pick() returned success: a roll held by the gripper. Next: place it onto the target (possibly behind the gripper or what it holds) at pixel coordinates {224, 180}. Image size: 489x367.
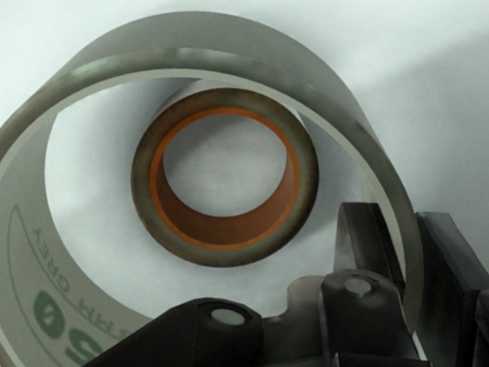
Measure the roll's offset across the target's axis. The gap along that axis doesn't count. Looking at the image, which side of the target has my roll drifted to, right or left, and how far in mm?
Left, 5.4 mm
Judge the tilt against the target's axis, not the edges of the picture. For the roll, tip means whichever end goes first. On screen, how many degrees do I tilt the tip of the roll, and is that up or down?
4.7°, down
